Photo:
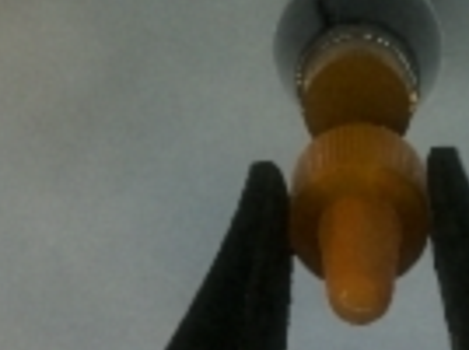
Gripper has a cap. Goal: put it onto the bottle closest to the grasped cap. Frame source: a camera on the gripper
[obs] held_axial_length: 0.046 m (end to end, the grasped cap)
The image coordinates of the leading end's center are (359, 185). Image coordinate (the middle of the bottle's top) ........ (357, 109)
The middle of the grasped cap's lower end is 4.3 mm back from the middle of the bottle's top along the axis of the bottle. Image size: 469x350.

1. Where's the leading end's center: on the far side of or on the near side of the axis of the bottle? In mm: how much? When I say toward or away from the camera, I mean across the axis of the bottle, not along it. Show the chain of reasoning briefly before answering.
Leading end at (359, 185), bottle at (357, 109)
Gap along the axis ≈ 4.3 mm
Pushed straight on, it lands at (359, 178)
Its miss has a component of 68.8 px to the far side
Scale that way ≈ 4.06 px/mm
Offset = 68.8 / 4.06 = 16.9 mm
=> far side, 16.9 mm
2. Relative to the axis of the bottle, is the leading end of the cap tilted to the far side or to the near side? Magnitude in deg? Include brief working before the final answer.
Leading end at (359, 185)
30 mm back along its center line: (360, 257)
If it were straight, that would be at (359, 245)
The difference has a component of 12.4 px to the far side
At about 4.79 px/mm, that's 12.4 / 4.79 = 2.6 mm
Its tail end leans asin(2.6 / 30) = 5° that way, so its leading end points to the near side
=> near side, 5°
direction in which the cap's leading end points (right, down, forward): [-0.04, -0.32, 0.95]
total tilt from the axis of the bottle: 5°
